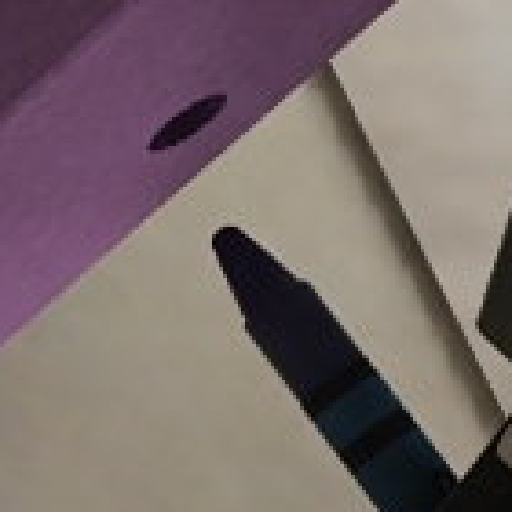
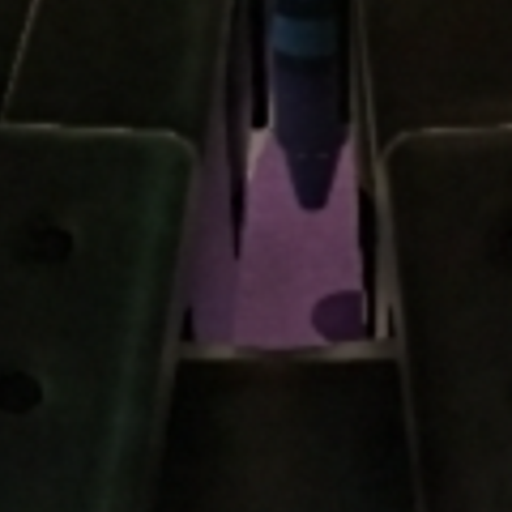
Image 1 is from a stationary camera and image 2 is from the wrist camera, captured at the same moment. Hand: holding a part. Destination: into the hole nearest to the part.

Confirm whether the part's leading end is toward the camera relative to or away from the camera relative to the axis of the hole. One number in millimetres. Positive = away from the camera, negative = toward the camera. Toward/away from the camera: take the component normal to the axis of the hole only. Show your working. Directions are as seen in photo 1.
Photo 1: leading end at (219, 229), hole at (187, 122)
Photo 2: leading end at (312, 208), hole at (355, 319)
Let g be the gap along the axis, d the offset away from photo 1's camera, and s the offset to the right in photo 1
s ≈ -3.3 mm
In photo 1 it looks 10.2 mm out along the axis: 0.96 g + 0.27 d = 10.2
In photo 2 it looks -5.7 mm across the axis (right is positive): -0.87 d - 0.49 s = -5.7
Solving: g = 8.3 mm, d = 8.4 mm
Answer: 8.4
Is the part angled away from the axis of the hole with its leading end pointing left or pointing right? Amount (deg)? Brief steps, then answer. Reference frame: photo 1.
Leading end at (219, 229)
30 mm back along its center line: (405, 478)
If it were straight, that would be at (395, 482)
The difference has a component of 11.3 px right
At about 10.54 px/mm, that's 11.3 / 10.54 = 1.1 mm
Its back end leans asin(1.1 / 30) = 2° that way, so its leading end points left
Answer: Left, 2°
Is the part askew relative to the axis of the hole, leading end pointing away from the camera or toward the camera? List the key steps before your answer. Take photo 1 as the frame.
If it were straight, the part would be seen about 76° from end-on
It's seen about 81° from end-on
Its back end leans 81 - 76 = 5° away from the camera, so its leading end points toward the camera
Answer: Toward
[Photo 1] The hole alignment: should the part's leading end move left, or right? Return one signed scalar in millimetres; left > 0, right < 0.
-3.3
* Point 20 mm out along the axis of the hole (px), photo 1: (305, 291)
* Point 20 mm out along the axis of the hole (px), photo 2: (374, 161)
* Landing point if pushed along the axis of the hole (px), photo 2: (306, 269)
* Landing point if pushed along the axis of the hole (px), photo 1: (172, 161)
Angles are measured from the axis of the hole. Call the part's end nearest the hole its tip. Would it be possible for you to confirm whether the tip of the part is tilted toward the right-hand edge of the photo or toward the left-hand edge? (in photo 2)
It is tilted toward the right-hand edge.
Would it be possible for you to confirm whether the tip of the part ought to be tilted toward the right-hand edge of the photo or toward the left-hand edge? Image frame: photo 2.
It ought to be tilted toward the left-hand edge.
